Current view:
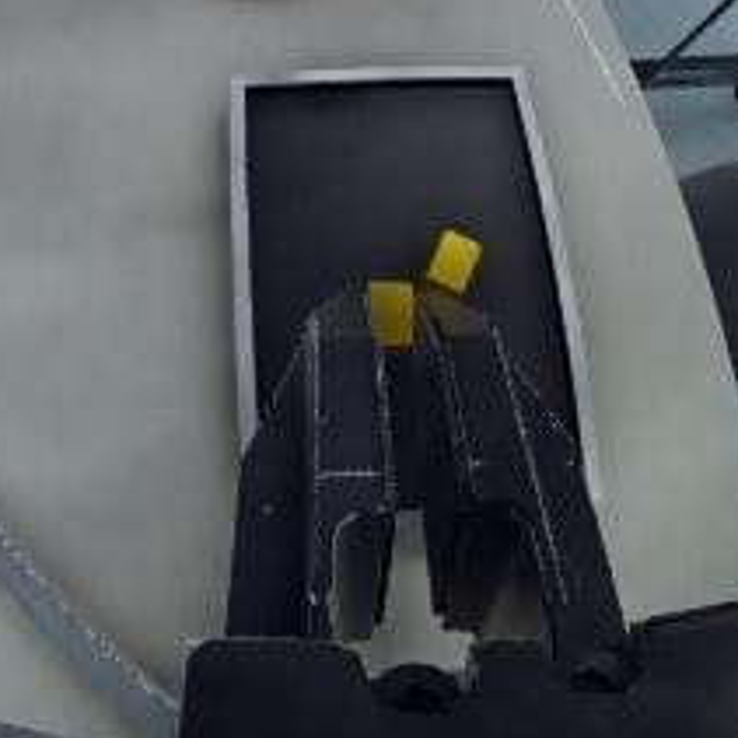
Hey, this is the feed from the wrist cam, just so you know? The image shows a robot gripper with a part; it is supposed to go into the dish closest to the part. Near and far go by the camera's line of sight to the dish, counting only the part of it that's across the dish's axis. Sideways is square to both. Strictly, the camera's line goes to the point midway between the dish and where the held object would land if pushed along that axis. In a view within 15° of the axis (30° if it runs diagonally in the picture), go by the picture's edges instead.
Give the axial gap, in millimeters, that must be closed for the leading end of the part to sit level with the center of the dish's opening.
5.4 mm

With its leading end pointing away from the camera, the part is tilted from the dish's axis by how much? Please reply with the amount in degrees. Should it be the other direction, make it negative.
6

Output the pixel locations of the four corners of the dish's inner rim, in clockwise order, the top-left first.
[241, 84], [513, 76], [588, 489], [260, 524]

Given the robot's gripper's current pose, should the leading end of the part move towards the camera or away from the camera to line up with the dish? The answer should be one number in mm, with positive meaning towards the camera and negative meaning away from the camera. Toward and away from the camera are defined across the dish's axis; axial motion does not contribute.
-12.3

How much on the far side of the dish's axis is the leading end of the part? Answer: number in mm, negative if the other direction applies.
-12.3

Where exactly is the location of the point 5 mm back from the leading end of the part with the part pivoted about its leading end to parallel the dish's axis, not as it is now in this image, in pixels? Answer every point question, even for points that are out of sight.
[391, 315]

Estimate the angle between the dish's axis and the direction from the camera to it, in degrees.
21

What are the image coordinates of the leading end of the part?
[387, 323]

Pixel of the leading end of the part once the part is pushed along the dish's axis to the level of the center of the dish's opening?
[384, 331]

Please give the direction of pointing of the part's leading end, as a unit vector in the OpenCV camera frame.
[0.04, 0.20, 0.98]

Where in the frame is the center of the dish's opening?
[407, 270]

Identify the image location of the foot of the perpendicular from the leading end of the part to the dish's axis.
[412, 260]
